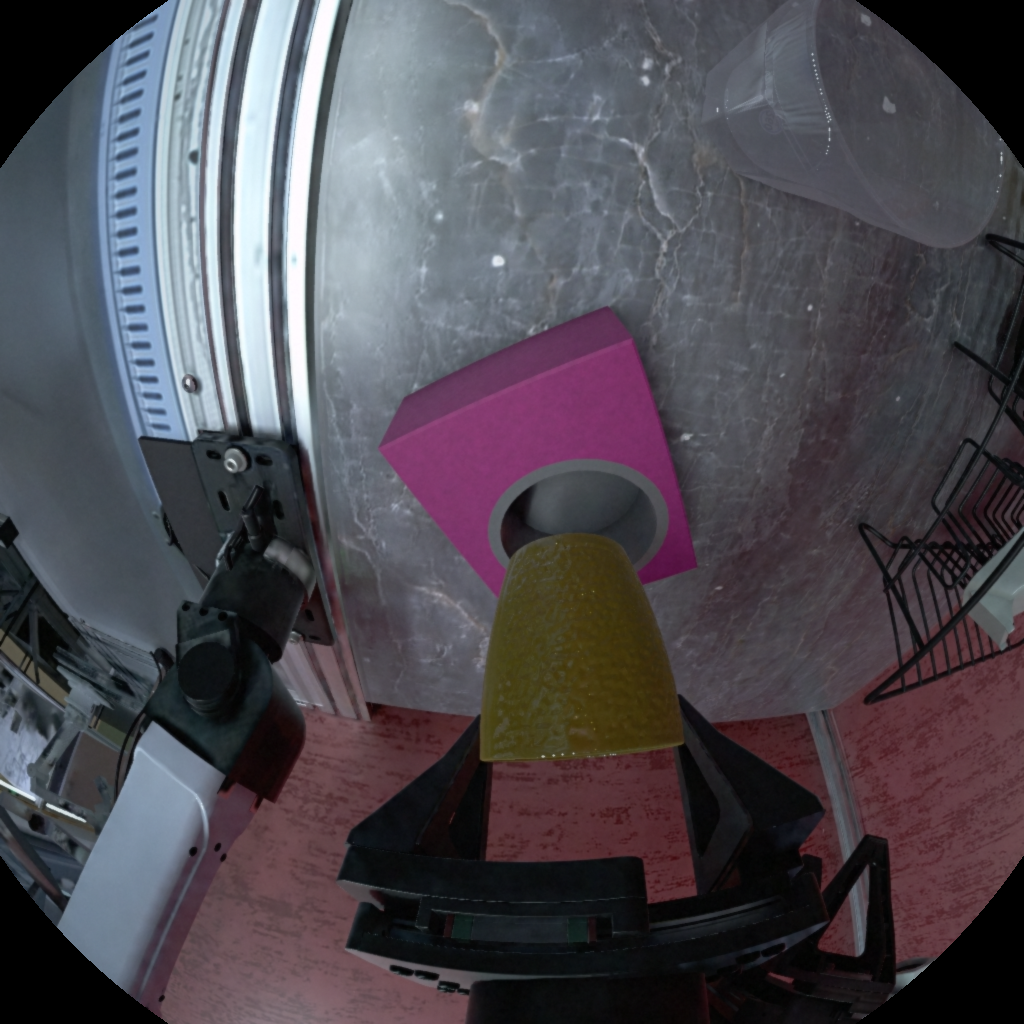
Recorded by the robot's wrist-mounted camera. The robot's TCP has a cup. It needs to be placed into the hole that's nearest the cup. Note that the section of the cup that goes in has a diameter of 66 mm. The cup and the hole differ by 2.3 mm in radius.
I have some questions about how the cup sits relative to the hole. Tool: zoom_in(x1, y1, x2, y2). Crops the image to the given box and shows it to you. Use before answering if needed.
zoom_in(350, 340, 840, 830)
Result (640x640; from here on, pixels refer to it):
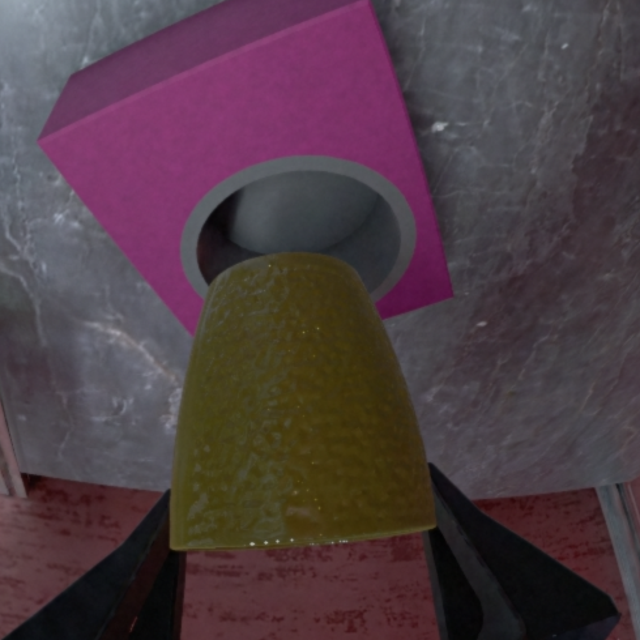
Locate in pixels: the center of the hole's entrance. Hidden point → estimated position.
(299, 254)
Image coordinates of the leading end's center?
(284, 290)
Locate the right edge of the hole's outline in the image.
(401, 242)
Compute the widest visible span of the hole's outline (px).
205
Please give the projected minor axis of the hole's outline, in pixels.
148
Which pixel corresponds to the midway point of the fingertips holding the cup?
(301, 498)
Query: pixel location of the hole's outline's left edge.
(198, 266)
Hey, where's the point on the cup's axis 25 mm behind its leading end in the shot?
(290, 363)
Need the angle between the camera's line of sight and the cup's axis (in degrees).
63
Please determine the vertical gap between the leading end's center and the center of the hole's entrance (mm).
14.9
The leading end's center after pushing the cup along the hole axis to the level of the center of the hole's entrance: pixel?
(280, 258)
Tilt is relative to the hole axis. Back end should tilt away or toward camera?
toward
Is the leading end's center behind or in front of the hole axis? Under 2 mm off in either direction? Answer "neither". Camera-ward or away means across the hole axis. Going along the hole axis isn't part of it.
neither
